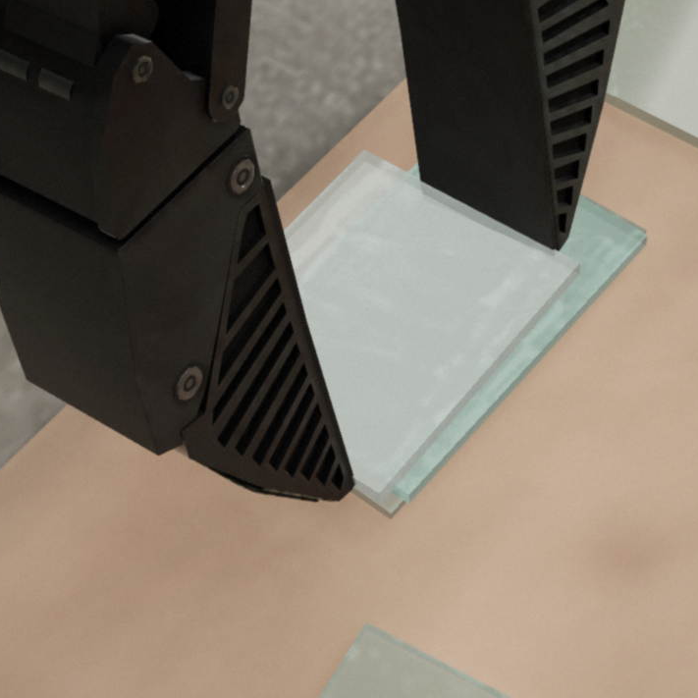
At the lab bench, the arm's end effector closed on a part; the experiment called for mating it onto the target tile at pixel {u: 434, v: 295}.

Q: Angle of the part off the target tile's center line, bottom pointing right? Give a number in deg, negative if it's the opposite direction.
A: +3
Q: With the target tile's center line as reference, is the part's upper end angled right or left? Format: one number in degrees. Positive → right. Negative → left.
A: -3
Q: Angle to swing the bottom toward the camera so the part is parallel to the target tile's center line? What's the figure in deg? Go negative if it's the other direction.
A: -2
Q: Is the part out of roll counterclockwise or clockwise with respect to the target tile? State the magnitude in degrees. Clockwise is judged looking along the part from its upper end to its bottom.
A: Counterclockwise, 2°
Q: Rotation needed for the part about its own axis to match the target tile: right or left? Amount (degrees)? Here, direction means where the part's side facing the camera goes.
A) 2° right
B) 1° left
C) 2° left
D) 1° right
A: C
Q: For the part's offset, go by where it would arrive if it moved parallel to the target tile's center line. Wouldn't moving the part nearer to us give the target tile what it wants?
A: No
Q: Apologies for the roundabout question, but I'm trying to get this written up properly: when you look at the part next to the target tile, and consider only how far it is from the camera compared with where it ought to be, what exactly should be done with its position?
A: Move it farther from the camera
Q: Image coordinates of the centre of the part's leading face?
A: [372, 320]
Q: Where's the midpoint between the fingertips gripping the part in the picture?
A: [394, 346]
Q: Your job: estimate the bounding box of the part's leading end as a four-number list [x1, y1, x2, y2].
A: [160, 162, 579, 504]
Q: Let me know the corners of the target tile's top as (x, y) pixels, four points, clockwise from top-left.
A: [209, 359], [456, 121], [649, 234], [409, 497]
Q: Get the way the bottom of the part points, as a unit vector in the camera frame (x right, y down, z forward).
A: [0.06, 0.62, 0.79]
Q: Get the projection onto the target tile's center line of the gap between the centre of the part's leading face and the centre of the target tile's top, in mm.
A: 24.6 mm
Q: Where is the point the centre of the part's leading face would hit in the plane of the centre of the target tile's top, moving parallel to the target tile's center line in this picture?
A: [373, 403]
